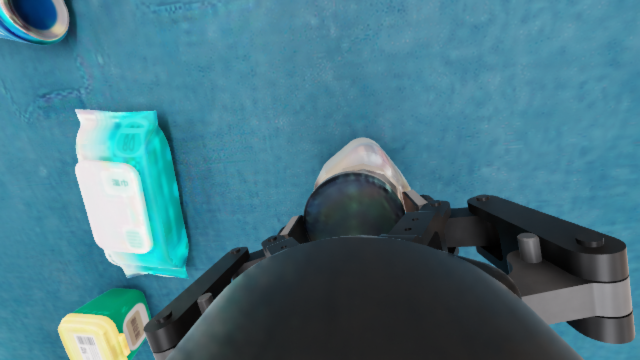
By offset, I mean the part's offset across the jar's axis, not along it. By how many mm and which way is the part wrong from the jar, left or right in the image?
6.6 mm left
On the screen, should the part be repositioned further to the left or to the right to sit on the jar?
It should be repositioned further to the right.
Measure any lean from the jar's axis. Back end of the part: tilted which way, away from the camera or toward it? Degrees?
Toward the camera, 6°
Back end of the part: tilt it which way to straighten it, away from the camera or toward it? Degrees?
Away from the camera, 6°
